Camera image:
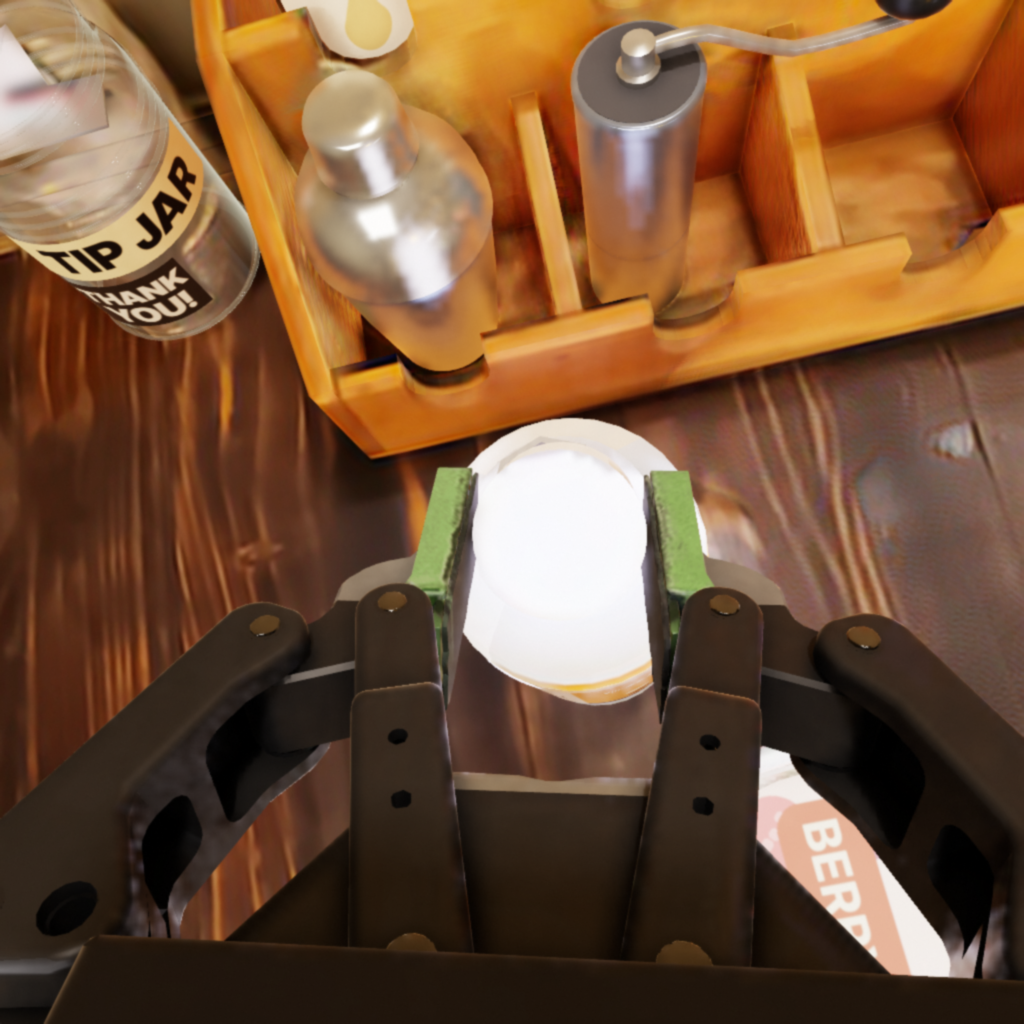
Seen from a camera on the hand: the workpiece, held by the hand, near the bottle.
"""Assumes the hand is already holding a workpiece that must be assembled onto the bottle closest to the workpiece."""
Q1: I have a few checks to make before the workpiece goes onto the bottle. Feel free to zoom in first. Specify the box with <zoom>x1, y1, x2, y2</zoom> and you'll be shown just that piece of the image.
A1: <zoom>380, 380, 740, 740</zoom>
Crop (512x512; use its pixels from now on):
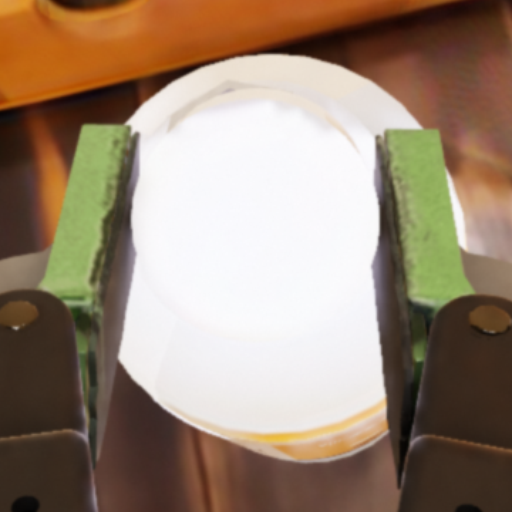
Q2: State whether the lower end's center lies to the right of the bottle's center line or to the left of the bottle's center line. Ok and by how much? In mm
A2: 0.6 mm right
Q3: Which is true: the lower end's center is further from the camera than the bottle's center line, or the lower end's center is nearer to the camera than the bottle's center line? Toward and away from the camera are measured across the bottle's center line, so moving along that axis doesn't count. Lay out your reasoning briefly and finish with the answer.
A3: Lower end at (258, 198), bottle at (240, 161)
Gap along the axis ≈ 7.4 mm
Pushed straight on, it lands at (262, 210)
Its miss has a component of 54.0 px nearer to the camera
Scale that way ≈ 6.15 px/mm
Offset = 54.0 / 6.15 = 8.8 mm
Final answer: nearer
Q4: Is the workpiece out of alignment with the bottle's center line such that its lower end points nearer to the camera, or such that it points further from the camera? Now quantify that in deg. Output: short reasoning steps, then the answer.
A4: Lower end at (258, 198)
20 mm back along its center line: (253, 224)
If it were straight, that would be at (244, 161)
The difference has a component of 59.4 px nearer to the camera
At about 7.3 px/mm, that's 59.4 / 7.3 = 8.1 mm
Its top leans asin(8.1 / 20) = 24° that way, so its lower end points further from the camera
Final answer: 24 degrees further
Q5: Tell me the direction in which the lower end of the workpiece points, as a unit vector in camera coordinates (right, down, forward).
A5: [0.09, -0.16, 0.98]
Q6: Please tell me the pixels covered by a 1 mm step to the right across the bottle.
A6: 6.4
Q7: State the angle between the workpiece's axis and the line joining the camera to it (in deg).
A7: 10
